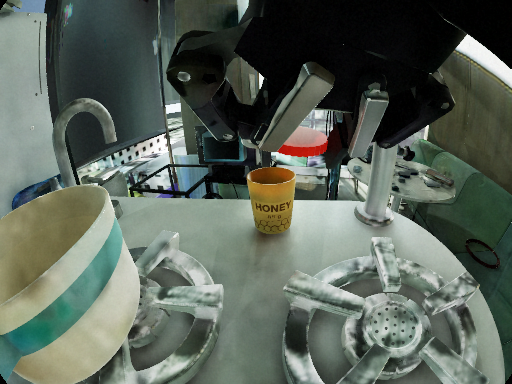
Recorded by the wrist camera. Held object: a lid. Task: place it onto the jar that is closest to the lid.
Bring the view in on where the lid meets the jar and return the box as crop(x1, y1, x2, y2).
crop(190, 70, 380, 260)
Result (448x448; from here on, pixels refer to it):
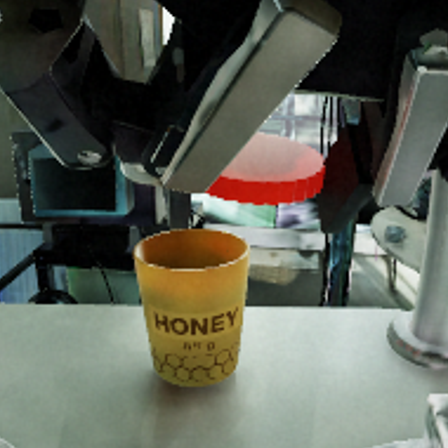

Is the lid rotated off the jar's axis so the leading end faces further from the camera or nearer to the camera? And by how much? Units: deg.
9.7 degrees further

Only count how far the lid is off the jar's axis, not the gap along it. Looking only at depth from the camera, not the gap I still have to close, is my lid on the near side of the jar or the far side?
It's on the near side.

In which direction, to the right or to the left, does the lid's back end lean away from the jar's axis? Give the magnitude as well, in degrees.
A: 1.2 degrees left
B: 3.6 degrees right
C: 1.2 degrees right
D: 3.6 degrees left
B
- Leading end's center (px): (252, 174)
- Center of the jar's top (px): (191, 246)
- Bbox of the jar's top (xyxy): [132, 227, 250, 270]
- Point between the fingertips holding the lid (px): (251, 207)
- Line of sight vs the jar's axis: 68.9 degrees
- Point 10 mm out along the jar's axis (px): (190, 222)
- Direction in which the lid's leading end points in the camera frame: [0.01, 0.81, 0.58]
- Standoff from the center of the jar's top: 30.0 mm
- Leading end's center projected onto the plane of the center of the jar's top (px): (251, 254)
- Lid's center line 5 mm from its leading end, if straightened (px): (252, 160)
